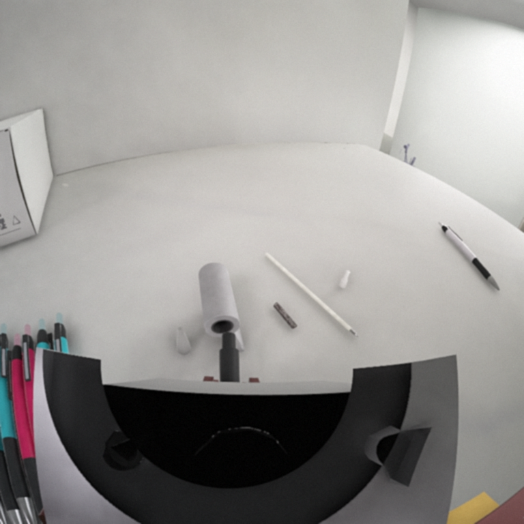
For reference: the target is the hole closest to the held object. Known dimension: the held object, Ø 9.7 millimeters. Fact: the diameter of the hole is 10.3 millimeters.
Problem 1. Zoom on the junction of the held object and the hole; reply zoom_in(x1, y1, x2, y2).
zoom_in(180, 290, 300, 410)
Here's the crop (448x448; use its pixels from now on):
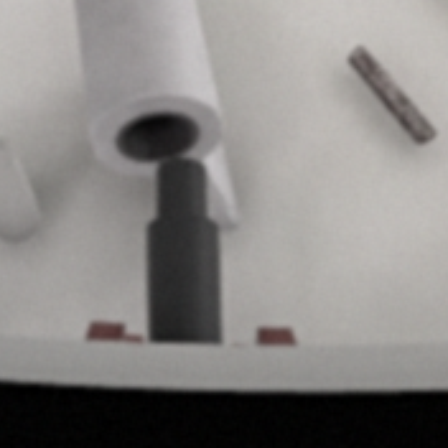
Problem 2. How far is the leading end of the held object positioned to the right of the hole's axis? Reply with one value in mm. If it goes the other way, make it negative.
2.3
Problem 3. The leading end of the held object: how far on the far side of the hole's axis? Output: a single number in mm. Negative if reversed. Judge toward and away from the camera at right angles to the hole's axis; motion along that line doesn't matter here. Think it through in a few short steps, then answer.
Leading end at (181, 171), hole at (157, 138)
Gap along the axis ≈ 10.3 mm
Pushed straight in, it lands at (169, 111)
Its miss has a component of 24.0 px nearer to the camera
Scale that way ≈ 4.37 px/mm
Offset = 24.0 / 4.37 = 5.5 mm
So: -5.5
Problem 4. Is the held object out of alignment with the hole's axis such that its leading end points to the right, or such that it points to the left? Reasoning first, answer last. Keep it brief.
Leading end at (181, 171)
20 mm back along its center line: (184, 310)
If it were straight, that would be at (209, 302)
The difference has a component of 26.2 px to the left
At about 8.28 px/mm, that's 26.2 / 8.28 = 3.2 mm
Its tail end leans asin(3.2 / 20) = 9° that way, so its leading end points to the right
So: right
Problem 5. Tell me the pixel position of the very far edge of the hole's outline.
(162, 159)
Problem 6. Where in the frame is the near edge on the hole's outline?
(153, 115)
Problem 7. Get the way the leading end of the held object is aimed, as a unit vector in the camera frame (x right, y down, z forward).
[-0.08, -0.69, 0.72]
